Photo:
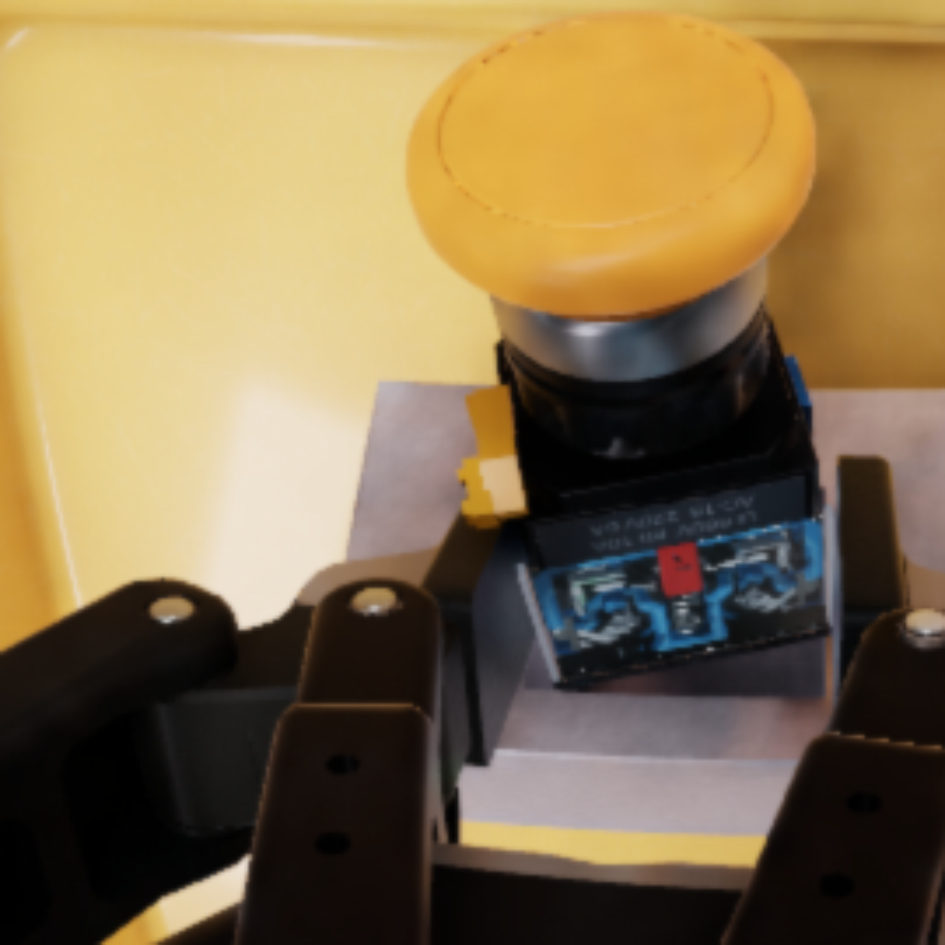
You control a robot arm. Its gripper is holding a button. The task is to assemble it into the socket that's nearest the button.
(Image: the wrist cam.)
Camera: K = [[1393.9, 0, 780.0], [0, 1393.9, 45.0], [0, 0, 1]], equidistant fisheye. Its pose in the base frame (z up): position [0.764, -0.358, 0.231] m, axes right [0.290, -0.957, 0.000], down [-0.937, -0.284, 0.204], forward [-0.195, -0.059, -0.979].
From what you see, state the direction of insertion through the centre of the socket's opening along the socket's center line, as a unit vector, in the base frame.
[-0.78, -0.26, -0.56]

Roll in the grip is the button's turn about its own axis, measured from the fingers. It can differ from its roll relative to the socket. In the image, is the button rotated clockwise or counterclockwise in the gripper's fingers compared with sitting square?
counterclockwise

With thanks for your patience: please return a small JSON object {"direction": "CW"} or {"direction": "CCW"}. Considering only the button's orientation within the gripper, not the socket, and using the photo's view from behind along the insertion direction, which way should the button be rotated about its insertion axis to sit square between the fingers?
{"direction": "CW"}

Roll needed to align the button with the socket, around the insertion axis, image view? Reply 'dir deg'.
cw 14

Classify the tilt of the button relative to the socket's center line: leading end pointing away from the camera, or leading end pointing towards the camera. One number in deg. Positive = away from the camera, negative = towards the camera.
-11

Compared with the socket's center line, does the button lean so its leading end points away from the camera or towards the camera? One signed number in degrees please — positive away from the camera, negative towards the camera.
-11

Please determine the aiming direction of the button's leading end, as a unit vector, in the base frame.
[-0.87, -0.30, -0.40]

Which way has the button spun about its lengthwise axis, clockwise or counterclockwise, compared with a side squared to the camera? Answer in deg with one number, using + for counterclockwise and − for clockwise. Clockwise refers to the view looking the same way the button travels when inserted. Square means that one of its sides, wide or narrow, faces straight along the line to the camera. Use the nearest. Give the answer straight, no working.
3

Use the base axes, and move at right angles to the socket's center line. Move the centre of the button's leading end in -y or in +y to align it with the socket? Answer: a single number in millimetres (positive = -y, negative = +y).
0.1

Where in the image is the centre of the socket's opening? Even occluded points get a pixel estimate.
[678, 588]

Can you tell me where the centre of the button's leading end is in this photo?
[676, 575]

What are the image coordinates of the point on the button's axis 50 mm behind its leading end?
[634, 315]

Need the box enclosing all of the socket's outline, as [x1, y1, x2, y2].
[523, 482, 826, 698]

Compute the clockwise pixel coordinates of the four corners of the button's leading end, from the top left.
[528, 517], [786, 468], [838, 634], [555, 691]

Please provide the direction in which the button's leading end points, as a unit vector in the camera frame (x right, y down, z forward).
[0.04, 0.82, 0.58]

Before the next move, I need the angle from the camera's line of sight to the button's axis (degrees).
33°

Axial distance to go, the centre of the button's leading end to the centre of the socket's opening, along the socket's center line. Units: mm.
3.6 mm

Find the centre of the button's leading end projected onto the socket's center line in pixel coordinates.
[676, 578]

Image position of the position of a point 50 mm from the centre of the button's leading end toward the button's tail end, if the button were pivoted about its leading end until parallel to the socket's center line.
[636, 388]
